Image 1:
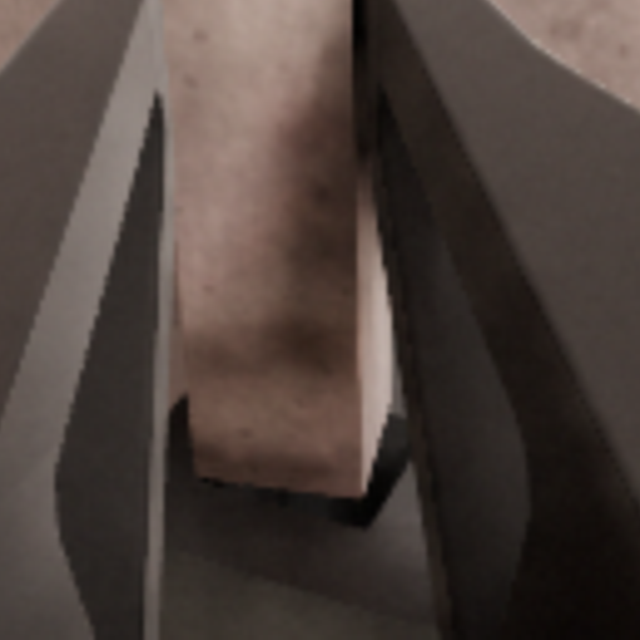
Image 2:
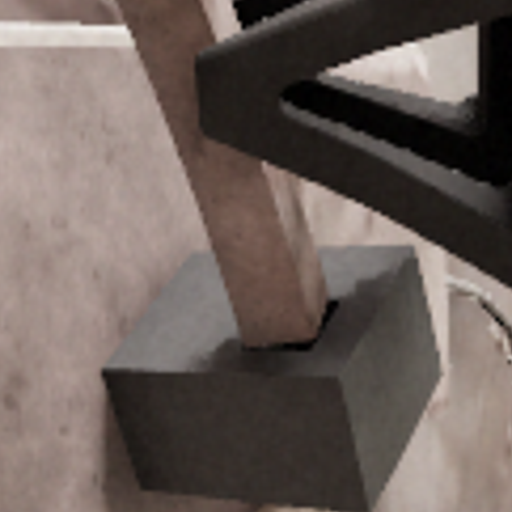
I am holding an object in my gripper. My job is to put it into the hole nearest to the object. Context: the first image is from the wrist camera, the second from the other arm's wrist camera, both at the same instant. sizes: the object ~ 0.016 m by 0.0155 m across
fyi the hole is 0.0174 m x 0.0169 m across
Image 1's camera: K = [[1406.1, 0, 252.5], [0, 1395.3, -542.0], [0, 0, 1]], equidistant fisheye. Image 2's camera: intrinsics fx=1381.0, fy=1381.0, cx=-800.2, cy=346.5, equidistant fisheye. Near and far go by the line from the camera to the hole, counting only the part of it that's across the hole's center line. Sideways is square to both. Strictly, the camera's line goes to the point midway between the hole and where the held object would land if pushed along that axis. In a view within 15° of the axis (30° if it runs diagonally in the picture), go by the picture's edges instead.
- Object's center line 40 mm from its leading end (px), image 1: (280, 109)
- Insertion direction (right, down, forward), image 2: [0.54, 0.83, 0.18]
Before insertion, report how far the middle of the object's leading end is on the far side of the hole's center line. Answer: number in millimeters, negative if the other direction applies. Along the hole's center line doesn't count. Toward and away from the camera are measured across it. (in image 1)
0.2
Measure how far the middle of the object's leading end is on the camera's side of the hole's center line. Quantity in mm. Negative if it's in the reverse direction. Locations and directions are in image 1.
-0.2
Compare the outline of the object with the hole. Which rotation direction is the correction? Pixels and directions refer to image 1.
Clockwise
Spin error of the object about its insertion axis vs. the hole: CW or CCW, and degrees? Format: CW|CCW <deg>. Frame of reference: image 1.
CCW 12
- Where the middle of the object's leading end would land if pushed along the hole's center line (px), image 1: (296, 452)
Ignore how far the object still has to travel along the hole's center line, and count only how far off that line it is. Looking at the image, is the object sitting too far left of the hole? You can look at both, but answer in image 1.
Yes
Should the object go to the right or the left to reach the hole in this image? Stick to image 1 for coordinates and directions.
The right
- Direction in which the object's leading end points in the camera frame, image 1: [0.05, 1.00, 0.06]
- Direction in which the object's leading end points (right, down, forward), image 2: [0.55, 0.81, 0.19]
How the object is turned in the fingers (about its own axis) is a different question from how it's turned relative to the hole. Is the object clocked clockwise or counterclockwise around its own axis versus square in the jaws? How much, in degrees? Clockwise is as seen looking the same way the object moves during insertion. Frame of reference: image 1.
Clockwise, 15°
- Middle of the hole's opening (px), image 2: (290, 323)
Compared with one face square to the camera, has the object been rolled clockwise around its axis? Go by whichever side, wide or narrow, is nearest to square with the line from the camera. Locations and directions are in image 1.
Yes
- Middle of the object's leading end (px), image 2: (288, 321)
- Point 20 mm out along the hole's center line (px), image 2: (263, 232)
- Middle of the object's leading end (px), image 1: (296, 439)
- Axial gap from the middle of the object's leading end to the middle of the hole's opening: 1.9 mm
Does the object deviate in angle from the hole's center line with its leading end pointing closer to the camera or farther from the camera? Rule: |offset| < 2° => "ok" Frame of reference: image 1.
ok
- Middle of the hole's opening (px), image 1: (318, 453)
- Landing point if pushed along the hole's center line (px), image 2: (290, 329)
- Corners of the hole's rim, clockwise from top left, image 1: (276, 383), (433, 423), (367, 531), (198, 480)
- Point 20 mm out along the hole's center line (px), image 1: (318, 306)
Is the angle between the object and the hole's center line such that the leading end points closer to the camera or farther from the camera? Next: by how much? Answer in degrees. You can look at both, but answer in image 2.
Farther, 1°
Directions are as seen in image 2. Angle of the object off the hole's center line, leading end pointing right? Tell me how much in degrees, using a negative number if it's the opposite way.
1
